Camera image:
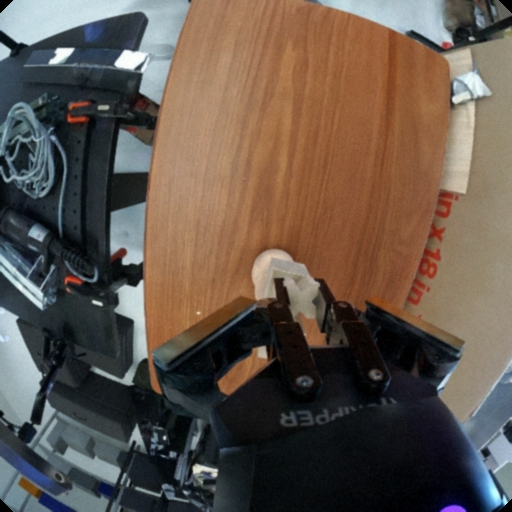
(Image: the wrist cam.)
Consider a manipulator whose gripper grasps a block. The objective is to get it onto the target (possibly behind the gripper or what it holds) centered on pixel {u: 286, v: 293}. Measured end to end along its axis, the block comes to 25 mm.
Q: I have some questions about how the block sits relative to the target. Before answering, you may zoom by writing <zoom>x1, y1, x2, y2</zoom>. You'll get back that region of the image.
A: <zoom>240, 240, 340, 340</zoom>
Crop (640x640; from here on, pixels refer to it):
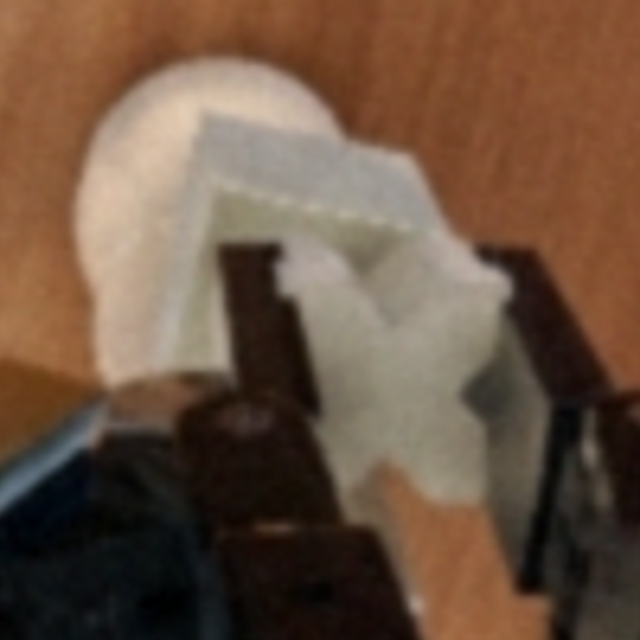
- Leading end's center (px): [355, 336]
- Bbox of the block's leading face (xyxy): [247, 232, 462, 435]
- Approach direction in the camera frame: [0.02, -0.31, 0.95]
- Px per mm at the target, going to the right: 8.4
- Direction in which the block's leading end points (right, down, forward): [0.01, -0.09, 1.00]
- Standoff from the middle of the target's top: 4.0 mm
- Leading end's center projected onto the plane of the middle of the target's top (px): [350, 321]
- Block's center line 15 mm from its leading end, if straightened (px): [372, 398]

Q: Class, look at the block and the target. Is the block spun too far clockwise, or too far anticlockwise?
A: anticlockwise

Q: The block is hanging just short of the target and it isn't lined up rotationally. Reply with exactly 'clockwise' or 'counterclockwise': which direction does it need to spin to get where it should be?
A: clockwise

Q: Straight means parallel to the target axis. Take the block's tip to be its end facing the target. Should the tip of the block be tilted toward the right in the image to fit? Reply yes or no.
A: yes

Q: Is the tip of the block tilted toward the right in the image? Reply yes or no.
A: no

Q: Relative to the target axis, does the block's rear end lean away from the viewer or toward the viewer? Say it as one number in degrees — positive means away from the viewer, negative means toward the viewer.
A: -12

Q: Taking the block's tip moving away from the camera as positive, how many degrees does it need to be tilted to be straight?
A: -12°
